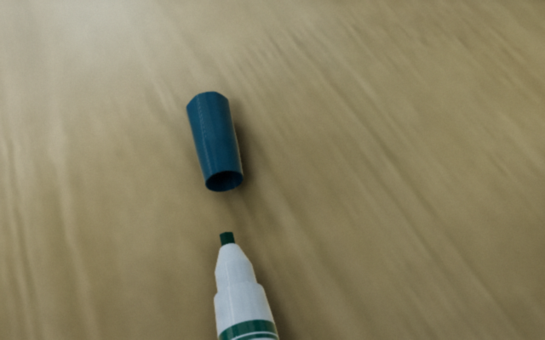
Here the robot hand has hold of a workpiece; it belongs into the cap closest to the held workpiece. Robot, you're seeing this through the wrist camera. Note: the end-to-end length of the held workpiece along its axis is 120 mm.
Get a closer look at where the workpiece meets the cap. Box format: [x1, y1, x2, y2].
[100, 120, 310, 330]
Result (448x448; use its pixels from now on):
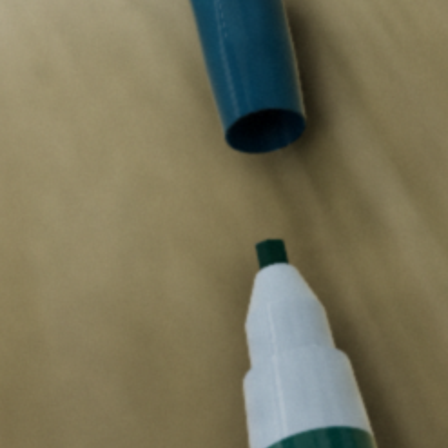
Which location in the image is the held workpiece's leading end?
(265, 238)
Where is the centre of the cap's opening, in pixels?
(265, 131)
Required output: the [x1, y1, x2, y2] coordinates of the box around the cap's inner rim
[227, 108, 303, 152]
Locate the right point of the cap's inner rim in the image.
(304, 122)
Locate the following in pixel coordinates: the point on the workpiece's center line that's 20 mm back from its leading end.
(288, 349)
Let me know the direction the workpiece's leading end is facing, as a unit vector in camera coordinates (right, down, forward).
[-0.23, -0.74, 0.63]
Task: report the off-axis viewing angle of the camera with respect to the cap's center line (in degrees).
58
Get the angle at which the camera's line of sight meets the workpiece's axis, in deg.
56
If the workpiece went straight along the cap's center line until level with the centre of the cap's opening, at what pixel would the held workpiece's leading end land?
(244, 136)
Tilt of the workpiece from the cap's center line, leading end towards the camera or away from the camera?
Away
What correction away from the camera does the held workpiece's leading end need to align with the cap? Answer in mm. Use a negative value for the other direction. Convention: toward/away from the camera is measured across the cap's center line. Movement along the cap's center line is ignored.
-0.2
